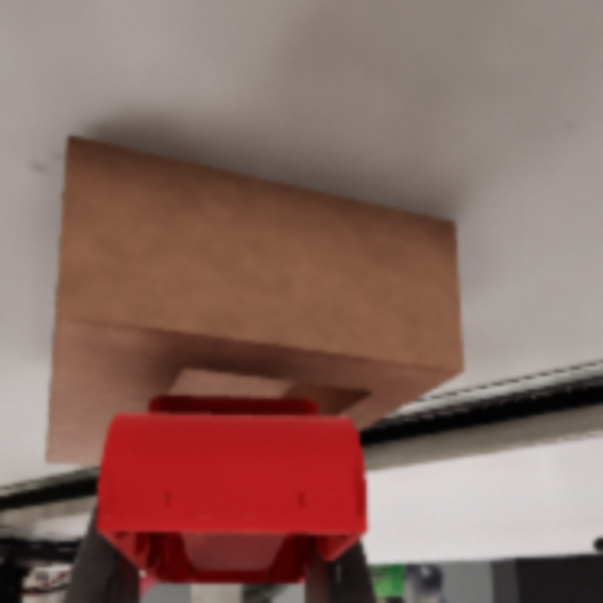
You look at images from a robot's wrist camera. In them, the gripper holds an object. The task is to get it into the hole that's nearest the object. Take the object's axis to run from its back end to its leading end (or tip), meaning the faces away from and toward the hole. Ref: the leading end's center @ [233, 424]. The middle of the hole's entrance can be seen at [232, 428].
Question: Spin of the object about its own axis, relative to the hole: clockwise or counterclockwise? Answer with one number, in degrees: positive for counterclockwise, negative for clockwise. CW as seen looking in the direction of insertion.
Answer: 16

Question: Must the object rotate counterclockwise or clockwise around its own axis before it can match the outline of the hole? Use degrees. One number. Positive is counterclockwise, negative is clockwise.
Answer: -16

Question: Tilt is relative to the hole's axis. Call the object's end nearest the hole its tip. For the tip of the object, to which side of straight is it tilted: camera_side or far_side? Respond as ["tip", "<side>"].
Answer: ["tip", "far_side"]

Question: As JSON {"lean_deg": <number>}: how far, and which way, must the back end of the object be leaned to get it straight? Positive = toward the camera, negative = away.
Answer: {"lean_deg": -3}

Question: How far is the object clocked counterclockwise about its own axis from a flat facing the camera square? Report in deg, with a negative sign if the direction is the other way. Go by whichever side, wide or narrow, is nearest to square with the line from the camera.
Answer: 0

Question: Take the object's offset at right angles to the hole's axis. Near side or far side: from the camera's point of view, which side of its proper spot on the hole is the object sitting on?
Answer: Near side

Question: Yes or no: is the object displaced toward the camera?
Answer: Yes

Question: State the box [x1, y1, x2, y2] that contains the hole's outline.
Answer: [130, 368, 374, 464]

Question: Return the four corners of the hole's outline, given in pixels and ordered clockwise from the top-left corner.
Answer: [183, 368], [374, 391], [262, 464], [130, 454]

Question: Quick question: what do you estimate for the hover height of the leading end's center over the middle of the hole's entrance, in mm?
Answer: 7

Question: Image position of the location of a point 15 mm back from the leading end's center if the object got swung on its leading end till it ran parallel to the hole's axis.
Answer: [232, 511]
